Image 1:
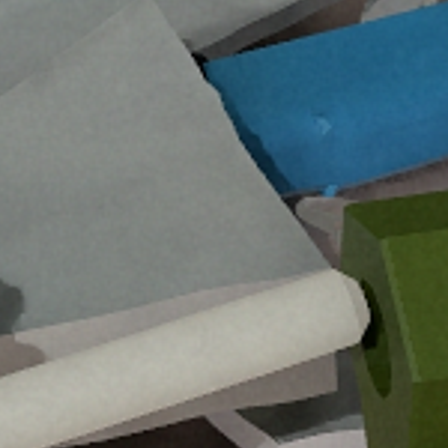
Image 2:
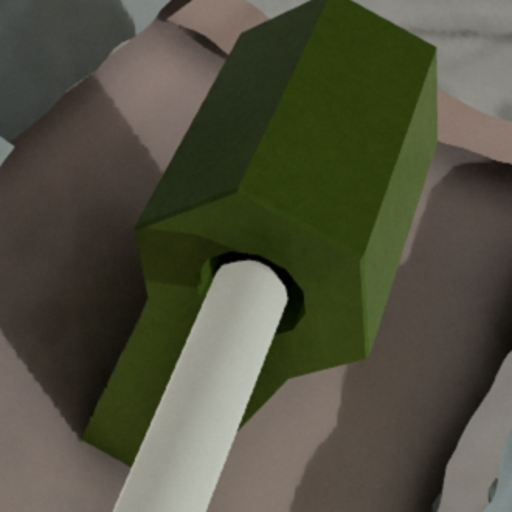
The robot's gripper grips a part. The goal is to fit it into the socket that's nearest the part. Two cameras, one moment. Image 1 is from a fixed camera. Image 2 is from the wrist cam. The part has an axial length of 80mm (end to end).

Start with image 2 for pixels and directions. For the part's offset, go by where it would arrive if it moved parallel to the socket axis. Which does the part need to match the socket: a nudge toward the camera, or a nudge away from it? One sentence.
It needs a nudge away from the camera.
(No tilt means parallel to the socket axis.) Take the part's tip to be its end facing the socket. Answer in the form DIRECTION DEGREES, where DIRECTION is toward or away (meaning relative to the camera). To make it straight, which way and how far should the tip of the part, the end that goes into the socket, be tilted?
away 9
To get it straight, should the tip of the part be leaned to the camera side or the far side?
Lean it 9° to the far side.
